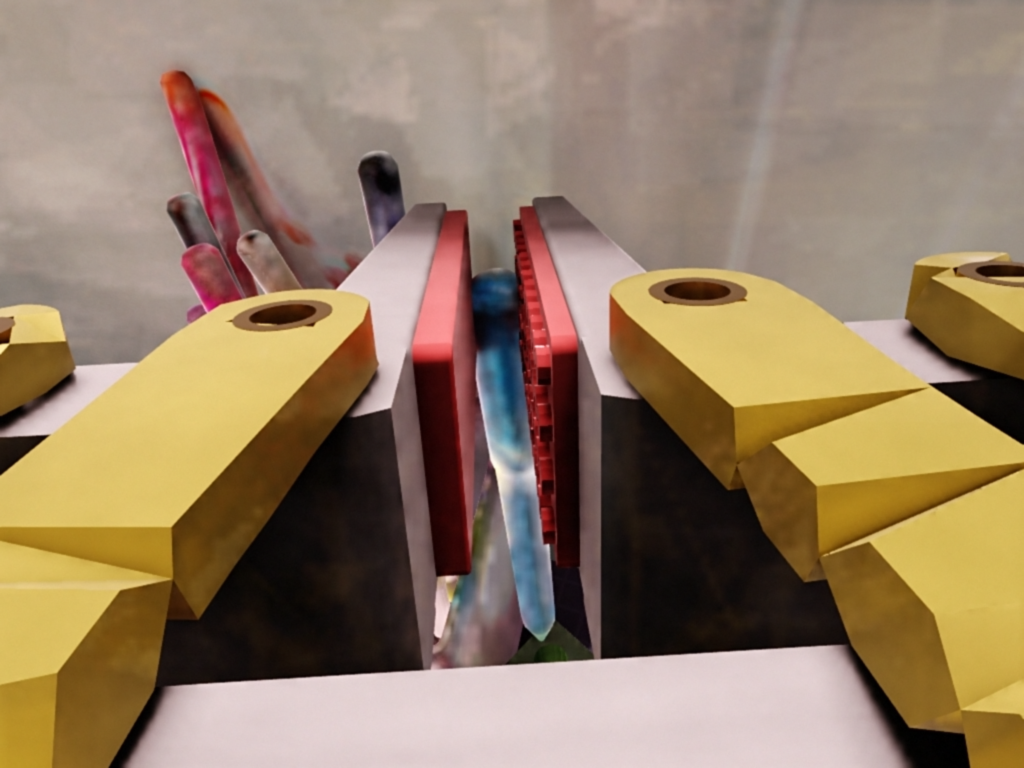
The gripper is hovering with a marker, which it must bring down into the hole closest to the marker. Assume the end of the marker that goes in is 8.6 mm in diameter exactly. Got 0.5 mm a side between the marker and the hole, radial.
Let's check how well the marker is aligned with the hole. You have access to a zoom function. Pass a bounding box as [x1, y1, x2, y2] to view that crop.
[460, 570, 590, 700]
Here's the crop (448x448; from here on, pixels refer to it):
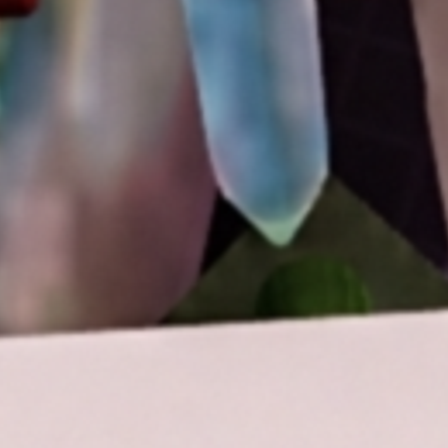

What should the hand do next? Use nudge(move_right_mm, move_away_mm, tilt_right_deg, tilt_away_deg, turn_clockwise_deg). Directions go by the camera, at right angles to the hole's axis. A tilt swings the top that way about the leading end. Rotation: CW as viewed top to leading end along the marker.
nudge(1.7, -4.2, -1, -1, 0)
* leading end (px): (280, 235)
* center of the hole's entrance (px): (313, 315)
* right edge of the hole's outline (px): (373, 306)
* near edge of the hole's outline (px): (322, 376)
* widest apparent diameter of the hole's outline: 122 px
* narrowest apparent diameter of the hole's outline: 118 px
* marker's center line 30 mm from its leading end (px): (258, 71)
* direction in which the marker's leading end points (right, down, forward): [0.08, 0.65, 0.76]
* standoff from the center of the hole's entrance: 7 mm
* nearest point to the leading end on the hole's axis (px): (309, 284)
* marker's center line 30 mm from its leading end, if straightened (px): (256, 79)
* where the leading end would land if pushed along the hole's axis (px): (285, 267)
